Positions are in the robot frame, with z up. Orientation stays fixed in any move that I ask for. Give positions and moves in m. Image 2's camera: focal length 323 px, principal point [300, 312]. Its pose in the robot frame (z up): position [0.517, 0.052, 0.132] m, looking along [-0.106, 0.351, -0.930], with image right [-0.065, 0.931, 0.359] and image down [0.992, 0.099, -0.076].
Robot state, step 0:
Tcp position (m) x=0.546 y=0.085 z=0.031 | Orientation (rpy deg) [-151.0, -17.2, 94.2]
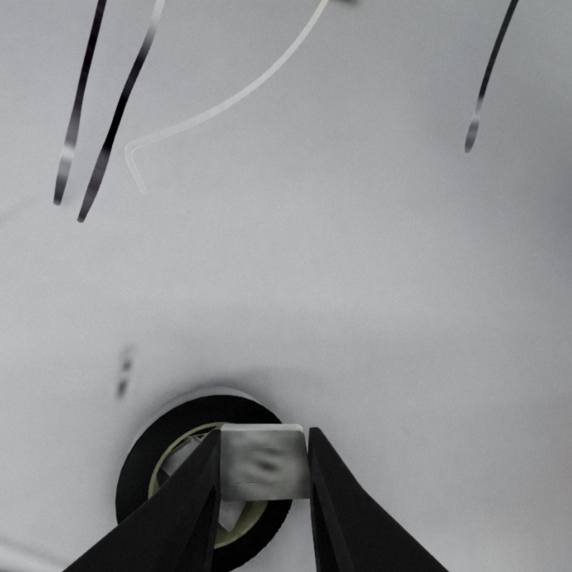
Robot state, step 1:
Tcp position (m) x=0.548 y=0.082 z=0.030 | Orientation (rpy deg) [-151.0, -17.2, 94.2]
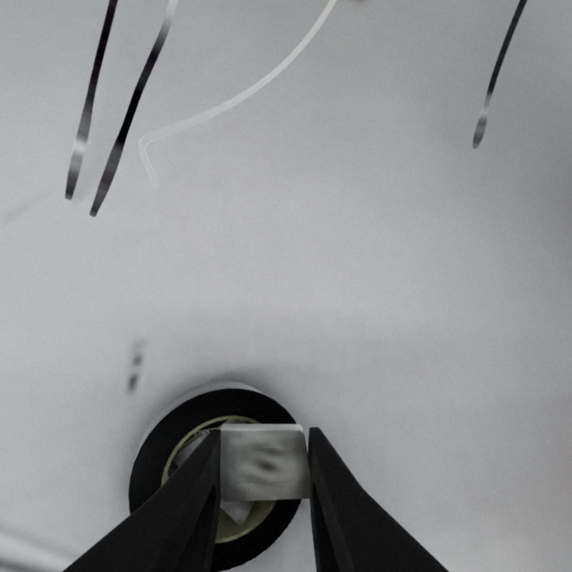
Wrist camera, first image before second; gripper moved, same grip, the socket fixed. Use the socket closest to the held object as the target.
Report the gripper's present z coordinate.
0.030 m

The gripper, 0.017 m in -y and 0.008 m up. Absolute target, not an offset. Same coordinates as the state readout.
x=0.548 y=0.065 z=0.038

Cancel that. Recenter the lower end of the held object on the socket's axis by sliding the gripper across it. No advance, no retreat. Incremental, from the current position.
x=0.008 y=-0.011 z=0.000

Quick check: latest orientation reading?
[-151.0, -17.2, 94.2]
